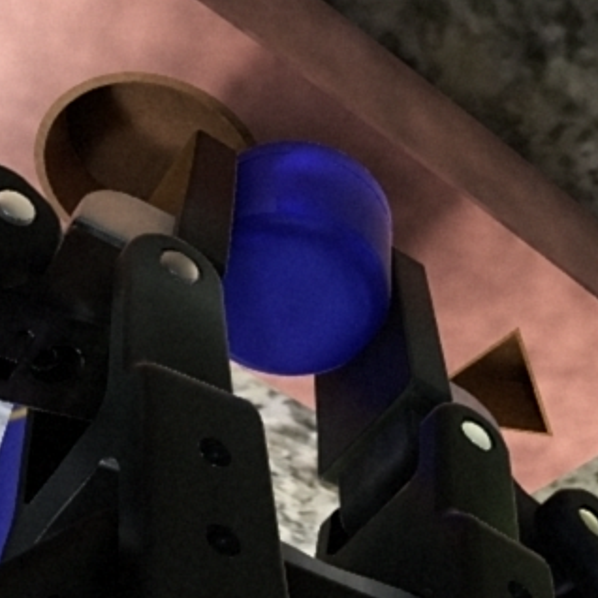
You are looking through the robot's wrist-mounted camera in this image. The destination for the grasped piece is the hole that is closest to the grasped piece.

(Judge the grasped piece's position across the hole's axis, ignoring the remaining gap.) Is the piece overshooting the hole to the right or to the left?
right
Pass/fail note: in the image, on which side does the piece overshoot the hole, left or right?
Right
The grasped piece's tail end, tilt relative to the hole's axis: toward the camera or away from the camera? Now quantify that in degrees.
Toward, 8 degrees
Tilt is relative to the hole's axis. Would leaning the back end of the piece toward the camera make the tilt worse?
Yes
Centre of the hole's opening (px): (148,175)
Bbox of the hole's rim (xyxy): [43, 82, 256, 258]
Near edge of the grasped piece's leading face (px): (321,143)
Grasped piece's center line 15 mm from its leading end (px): (287,279)
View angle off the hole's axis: 40 degrees
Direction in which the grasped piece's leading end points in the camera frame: [0.05, -0.56, 0.83]
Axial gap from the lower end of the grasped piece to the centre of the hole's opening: 4.6 mm
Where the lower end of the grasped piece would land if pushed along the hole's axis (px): (298,207)
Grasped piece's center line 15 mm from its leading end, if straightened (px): (284,289)
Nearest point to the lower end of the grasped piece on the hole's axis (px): (141,193)
